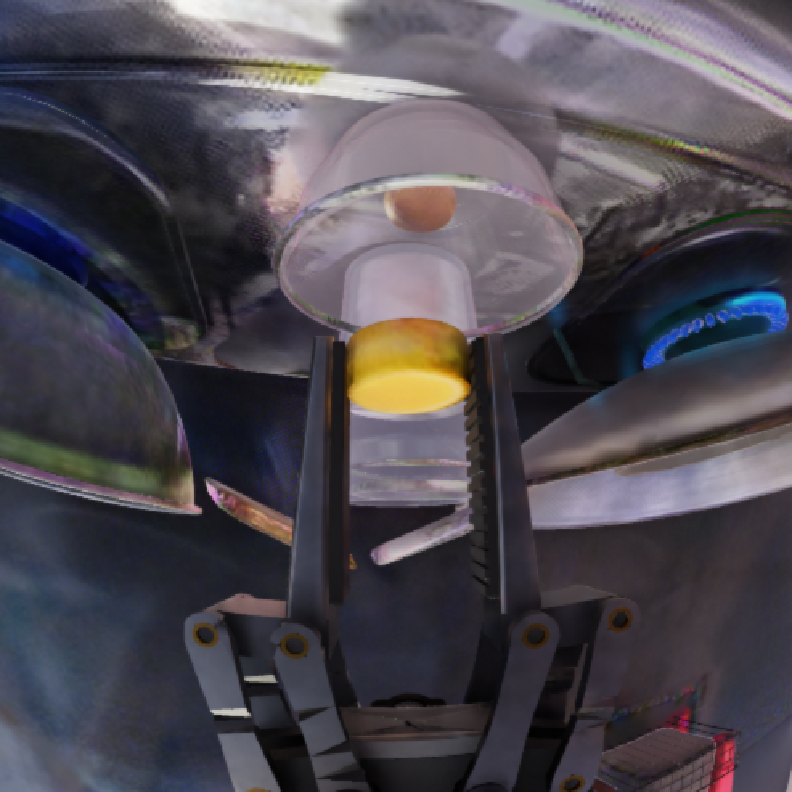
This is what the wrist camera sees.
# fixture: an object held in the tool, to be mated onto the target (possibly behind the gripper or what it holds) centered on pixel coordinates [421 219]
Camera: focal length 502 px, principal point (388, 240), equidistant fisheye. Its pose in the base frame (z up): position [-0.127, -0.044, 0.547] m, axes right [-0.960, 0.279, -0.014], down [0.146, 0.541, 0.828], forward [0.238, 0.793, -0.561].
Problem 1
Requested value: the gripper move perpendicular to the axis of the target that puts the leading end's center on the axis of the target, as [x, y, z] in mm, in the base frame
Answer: [-3.0, 8.1, 0.0]

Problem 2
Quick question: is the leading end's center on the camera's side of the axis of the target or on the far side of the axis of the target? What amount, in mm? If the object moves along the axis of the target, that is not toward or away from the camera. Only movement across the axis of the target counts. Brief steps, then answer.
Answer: Leading end at (407, 345), target at (421, 219)
Gap along the axis ≈ 46.4 mm
Pushed straight on, it lands at (406, 206)
Its miss has a component of 13.7 px towards the camera
Scale that way ≈ 1.9 px/mm
Offset = 13.7 / 1.9 = 7.2 mm
Answer: Camera's side, 7.2 mm

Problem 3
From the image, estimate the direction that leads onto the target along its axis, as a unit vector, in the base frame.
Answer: [0.00, 0.00, -1.00]

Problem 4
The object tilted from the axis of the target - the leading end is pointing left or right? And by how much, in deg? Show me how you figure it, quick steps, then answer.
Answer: Leading end at (407, 345)
10 mm back along its center line: (407, 380)
If it were straight, that would be at (407, 381)
The difference has a component of 0.5 px right
At about 3.92 px/mm, that's 0.5 / 3.92 = 0.1 mm
Its rear end leans asin(0.1 / 10) = 1° that way, so its leading end points left
Answer: Left, 1°

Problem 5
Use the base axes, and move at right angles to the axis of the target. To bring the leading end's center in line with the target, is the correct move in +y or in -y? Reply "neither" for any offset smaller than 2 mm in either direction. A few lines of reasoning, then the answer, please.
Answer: Move right ≈ 4.8 mm, along [-0.97, 0.23, 0.00]
Move away from the camera ≈ 7.2 mm, along [0.23, 0.97, 0.00]
y: 4.8 × 0.23 + 7.2 × 0.97 = 8.1 mm
Answer: +y

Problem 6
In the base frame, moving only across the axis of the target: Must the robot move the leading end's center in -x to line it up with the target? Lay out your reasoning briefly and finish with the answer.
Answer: Move right ≈ 4.8 mm, along [-0.97, 0.23, 0.00]
Move away from the camera ≈ 7.2 mm, along [0.23, 0.97, 0.00]
x: 4.8 × -0.97 + 7.2 × 0.23 = -3.0 mm
Answer: Yes

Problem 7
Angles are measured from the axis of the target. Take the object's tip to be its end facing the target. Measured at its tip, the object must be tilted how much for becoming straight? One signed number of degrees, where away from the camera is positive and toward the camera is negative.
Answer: -5°
